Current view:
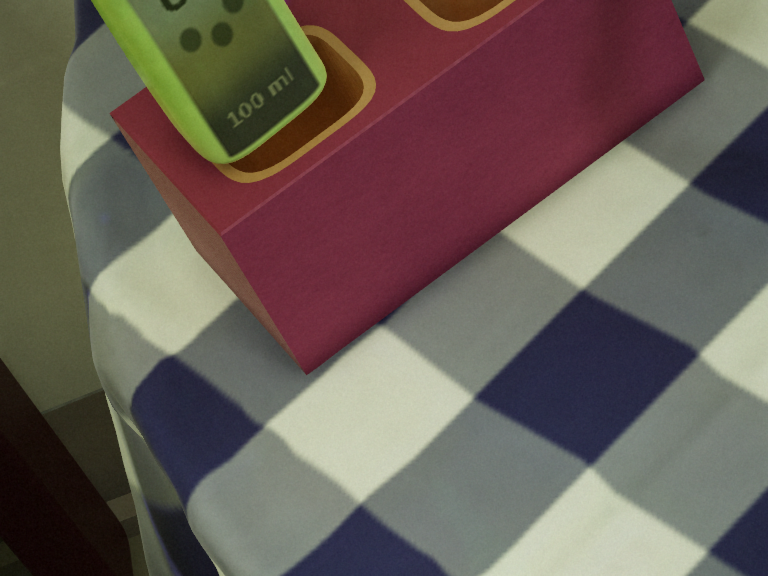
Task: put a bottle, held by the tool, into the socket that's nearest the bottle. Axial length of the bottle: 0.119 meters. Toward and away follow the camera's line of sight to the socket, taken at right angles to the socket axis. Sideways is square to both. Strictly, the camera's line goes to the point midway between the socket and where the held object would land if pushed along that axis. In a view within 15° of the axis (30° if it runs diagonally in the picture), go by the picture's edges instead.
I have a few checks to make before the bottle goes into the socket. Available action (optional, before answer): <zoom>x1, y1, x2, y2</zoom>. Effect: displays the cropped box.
<zoom>90, 0, 480, 390</zoom>
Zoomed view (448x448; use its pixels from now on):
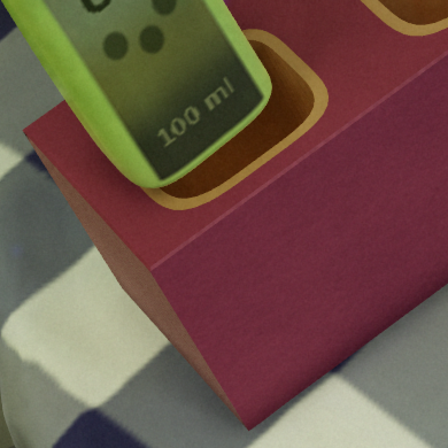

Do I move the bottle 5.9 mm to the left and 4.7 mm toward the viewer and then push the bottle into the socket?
Not yet. That move goes the wrong way. Tilt the bottle's rear end 3.2° to the right and 2.3° away from the viewer, pivoting on its leading end. Shift the bottle 5.9 mm to the right and 4.7 mm toward the viewer. Then slide it straight in.
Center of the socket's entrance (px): (216, 117)
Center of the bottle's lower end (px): (182, 110)
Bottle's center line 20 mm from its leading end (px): (143, 53)
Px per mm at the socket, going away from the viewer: 2.8
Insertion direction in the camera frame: [0.36, 0.63, 0.69]
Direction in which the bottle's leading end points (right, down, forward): [0.39, 0.58, 0.71]
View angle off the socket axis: 50.8°
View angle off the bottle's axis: 49.0°
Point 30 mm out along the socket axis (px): (164, 25)
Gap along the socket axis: 3.1 mm
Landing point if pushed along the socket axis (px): (187, 119)
